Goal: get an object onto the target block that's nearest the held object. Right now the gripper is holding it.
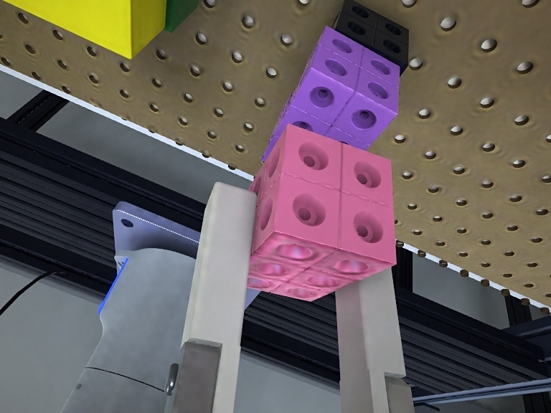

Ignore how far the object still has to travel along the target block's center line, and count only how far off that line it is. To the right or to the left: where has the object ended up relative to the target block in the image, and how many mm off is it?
To the left, 1.7 mm
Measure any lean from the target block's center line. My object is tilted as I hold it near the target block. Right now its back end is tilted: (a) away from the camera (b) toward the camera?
a
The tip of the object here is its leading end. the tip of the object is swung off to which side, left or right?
left
